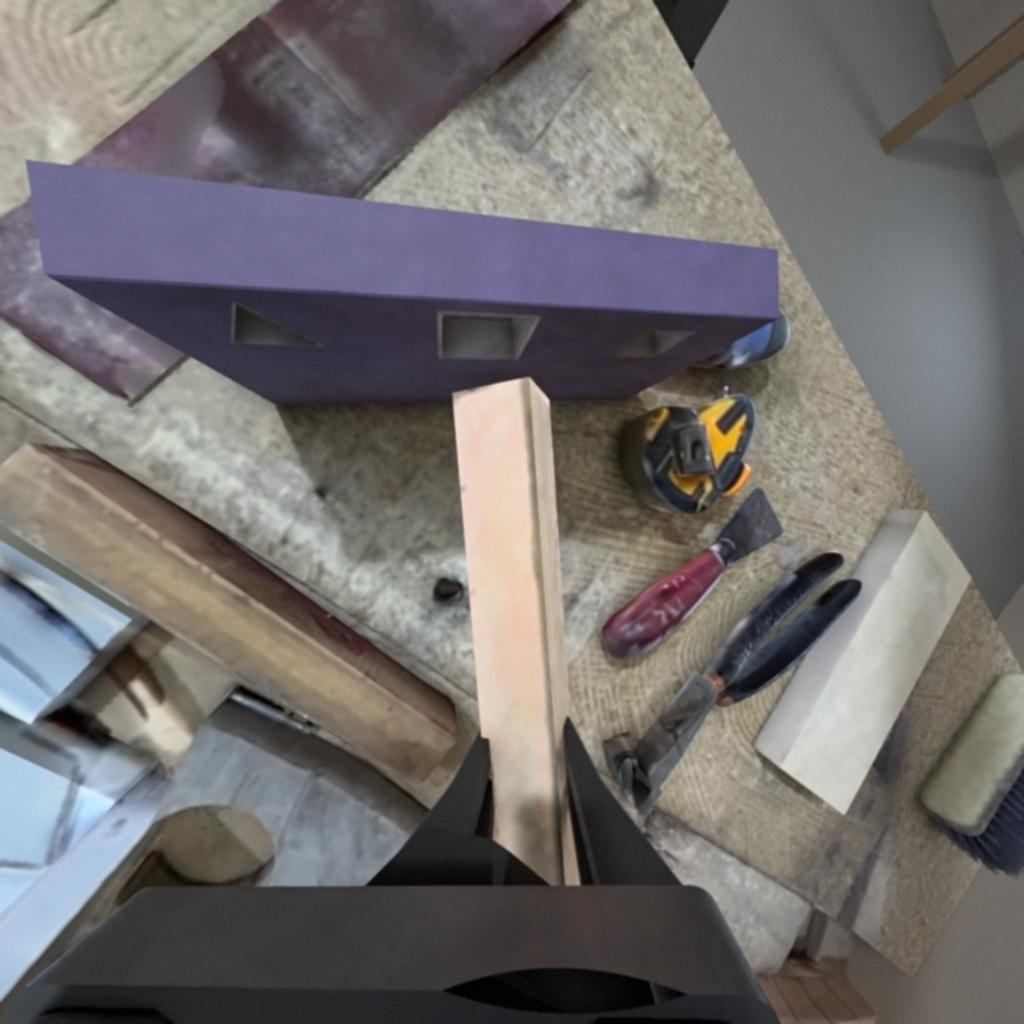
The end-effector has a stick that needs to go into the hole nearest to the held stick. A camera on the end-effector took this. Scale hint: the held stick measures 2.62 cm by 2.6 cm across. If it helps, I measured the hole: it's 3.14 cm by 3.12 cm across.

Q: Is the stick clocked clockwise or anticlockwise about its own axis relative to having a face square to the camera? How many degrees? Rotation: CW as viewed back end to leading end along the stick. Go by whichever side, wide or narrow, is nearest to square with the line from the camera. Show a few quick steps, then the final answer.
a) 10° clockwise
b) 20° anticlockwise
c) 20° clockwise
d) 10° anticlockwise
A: Across its leading end, its midline runs from (471, 403) to (540, 389)
Square to the camera, that would run from (467, 399) to (541, 393)
So it's rolled about 20° anticlockwise
Answer: b

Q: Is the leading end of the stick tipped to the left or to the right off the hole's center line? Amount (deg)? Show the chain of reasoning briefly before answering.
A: Leading end at (504, 396)
50 mm back along its center line: (514, 538)
If it were straight, that would be at (515, 538)
The difference has a component of 0.4 px to the left
At about 2.78 px/mm, that's 0.4 / 2.78 = 0.1 mm
Its back end leans asin(0.1 / 50) = 0° that way
Answer: 0°

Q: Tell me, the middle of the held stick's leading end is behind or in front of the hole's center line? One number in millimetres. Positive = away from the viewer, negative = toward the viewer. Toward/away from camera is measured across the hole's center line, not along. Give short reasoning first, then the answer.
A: Leading end at (504, 396), hole at (484, 339)
Gap along the axis ≈ 24.5 mm
Pushed straight in, it lands at (498, 324)
Its miss has a component of 14.4 px toward the viewer
Scale that way ≈ 1.44 px/mm
Offset = 14.4 / 1.44 = 10.0 mm
Answer: -10.0

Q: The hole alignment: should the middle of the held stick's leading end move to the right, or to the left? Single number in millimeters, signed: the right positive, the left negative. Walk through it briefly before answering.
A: Leading end at (504, 396), hole at (484, 339)
Gap along the axis ≈ 24.5 mm
Pushed straight in, it lands at (498, 324)
Its miss has a component of 15.5 px to the right
Scale that way ≈ 2.77 px/mm
Offset = 15.5 / 2.77 = 5.6 mm
Answer: -5.6

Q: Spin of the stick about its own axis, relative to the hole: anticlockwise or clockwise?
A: anticlockwise

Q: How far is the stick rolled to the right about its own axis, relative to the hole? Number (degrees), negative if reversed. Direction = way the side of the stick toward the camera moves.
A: -32

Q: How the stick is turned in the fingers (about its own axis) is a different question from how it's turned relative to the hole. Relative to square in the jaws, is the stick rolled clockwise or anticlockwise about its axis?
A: anticlockwise

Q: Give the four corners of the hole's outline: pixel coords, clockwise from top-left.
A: (442, 313), (536, 318), (514, 358), (441, 357)

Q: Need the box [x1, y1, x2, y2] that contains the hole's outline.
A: [441, 313, 536, 358]

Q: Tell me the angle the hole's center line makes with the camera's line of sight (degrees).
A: 64°

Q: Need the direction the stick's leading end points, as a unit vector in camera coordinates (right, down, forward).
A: [-0.08, -1.00, -0.06]
